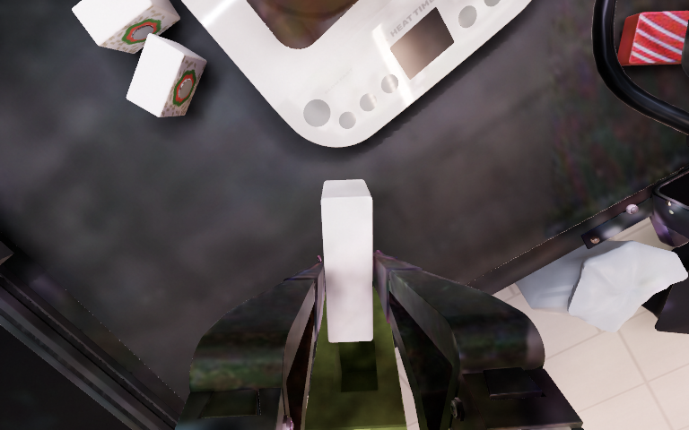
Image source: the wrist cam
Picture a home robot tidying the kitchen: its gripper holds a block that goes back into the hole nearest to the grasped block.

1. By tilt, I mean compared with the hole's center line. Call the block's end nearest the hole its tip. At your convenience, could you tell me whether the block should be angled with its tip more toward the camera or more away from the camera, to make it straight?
Away

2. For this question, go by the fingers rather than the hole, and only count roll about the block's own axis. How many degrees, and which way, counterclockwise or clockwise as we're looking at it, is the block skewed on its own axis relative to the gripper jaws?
2 degrees clockwise

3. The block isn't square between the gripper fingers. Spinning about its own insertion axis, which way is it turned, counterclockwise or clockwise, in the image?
clockwise

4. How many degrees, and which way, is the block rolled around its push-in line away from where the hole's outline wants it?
4° counterclockwise.

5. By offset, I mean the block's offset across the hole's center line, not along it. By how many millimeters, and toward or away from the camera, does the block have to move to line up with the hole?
5.5 mm toward the camera.

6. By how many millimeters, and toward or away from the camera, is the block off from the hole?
5.5 mm away from the camera.

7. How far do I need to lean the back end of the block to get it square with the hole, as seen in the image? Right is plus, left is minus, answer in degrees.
-5°

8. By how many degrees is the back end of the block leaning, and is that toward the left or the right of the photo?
5°, toward the right.

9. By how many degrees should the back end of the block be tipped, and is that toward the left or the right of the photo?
5°, toward the left.
